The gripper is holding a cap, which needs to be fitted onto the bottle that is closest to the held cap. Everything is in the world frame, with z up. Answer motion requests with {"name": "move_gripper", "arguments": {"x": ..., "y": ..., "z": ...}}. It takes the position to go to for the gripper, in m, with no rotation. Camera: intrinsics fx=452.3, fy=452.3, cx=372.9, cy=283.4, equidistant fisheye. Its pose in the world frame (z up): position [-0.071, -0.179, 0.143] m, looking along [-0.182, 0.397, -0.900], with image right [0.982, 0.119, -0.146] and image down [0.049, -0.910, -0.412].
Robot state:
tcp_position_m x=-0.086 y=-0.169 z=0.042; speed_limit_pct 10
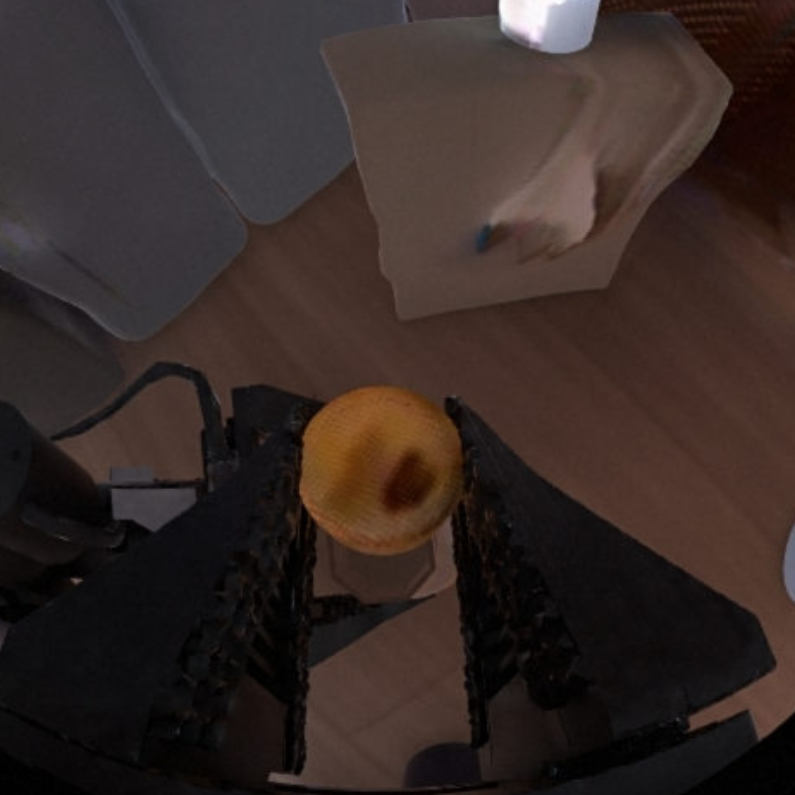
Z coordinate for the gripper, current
0.042 m
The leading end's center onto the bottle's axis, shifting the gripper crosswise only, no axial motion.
{"name": "move_gripper", "arguments": {"x": -0.085, "y": -0.186, "z": 0.042}}
